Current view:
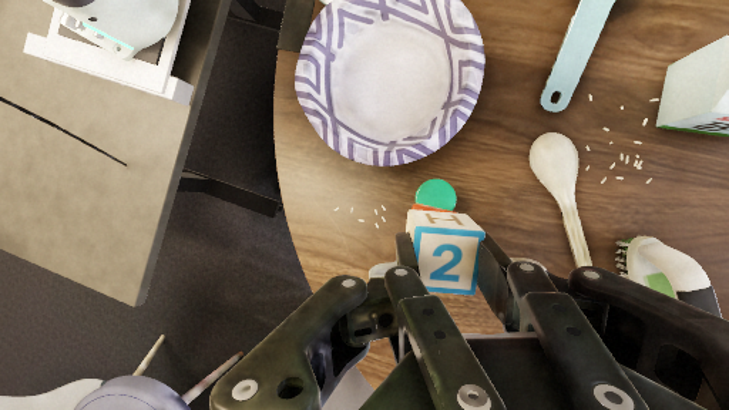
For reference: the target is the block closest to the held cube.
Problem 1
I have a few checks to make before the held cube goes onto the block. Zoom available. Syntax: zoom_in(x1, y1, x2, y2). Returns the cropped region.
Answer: zoom_in(380, 160, 530, 310)
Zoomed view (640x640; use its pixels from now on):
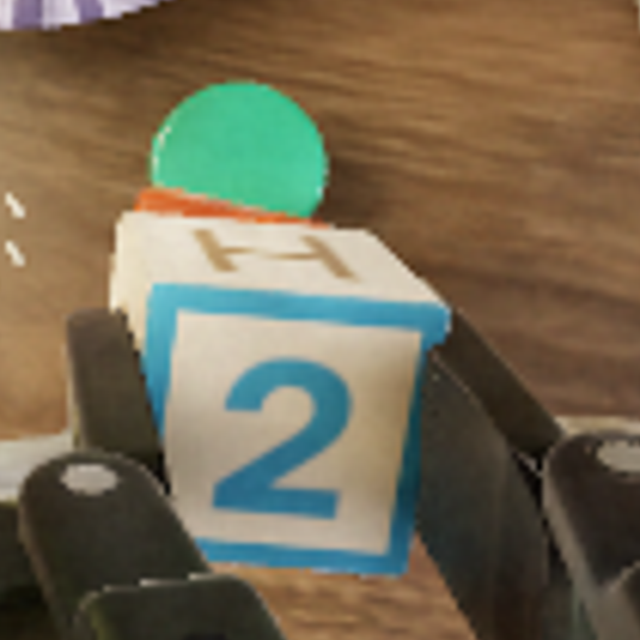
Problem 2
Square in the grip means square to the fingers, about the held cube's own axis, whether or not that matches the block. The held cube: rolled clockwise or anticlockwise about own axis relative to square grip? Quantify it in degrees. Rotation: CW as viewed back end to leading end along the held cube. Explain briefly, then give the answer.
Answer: Across its leading end, its midline runs from (105, 329) to (354, 349)
Square in the fingers, that would run from (104, 343) to (356, 334)
So it's rolled about 7° clockwise
Final answer: clockwise, 7°
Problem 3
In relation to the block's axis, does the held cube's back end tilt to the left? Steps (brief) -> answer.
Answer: Leading end at (230, 339)
30 mm back along its center line: (281, 433)
If it were straight, that would be at (240, 373)
The difference has a component of 42.7 px to the right
At about 10.03 px/mm, that's 42.7 / 10.03 = 4.3 mm
Its back end leans asin(4.3 / 30) = 8° that way, so its leading end points to the left
Final answer: no
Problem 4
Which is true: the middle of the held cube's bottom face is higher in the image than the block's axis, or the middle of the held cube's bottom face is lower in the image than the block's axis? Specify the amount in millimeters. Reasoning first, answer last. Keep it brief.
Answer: Leading end at (230, 339), block at (226, 324)
Gap along the axis ≈ 10.6 mm
Pushed straight on, it lands at (227, 329)
Its miss has a component of 4.7 px toward the bottom of the picture
Scale that way ≈ 7.66 px/mm
Offset = 4.7 / 7.66 = 0.6 mm
Final answer: lower, 0.6 mm
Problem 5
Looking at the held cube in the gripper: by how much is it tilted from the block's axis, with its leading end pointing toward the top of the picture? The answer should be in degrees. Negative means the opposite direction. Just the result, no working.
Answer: 12
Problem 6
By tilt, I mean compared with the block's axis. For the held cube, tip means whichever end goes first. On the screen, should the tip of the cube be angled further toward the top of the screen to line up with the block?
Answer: No
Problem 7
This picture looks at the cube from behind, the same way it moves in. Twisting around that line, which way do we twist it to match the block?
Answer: Clockwise.
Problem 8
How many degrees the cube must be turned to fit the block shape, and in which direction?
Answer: 8° clockwise
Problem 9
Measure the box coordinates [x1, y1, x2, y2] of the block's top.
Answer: [87, 187, 370, 464]
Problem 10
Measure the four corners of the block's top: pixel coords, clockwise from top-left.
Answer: (140, 187), (370, 240), (314, 464), (87, 405)
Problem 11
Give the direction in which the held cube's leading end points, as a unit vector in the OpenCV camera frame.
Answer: [0.02, -0.23, 0.97]
